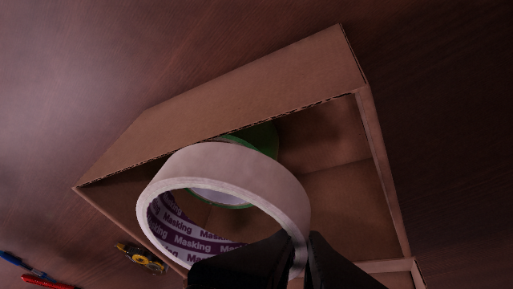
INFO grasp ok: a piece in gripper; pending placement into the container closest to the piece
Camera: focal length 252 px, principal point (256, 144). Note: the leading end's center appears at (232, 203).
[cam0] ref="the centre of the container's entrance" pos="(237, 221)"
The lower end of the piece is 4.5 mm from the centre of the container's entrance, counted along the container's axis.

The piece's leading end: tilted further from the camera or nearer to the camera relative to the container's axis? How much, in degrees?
0 degrees
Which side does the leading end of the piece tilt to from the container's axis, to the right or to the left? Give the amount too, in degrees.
right, 5 degrees
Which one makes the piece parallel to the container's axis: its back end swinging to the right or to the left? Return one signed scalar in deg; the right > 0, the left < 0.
5
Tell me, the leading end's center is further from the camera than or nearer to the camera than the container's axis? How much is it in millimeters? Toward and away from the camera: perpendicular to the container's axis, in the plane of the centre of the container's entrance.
nearer, 23.1 mm
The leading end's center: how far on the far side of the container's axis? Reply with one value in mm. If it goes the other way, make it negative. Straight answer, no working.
-23.1
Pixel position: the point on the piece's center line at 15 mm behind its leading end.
(224, 225)
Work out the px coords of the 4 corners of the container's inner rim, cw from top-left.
(73, 186), (358, 88), (406, 257), (187, 277)
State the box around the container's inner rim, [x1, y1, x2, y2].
[73, 88, 406, 277]
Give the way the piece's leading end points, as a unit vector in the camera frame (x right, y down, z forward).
[0.22, -0.59, 0.78]
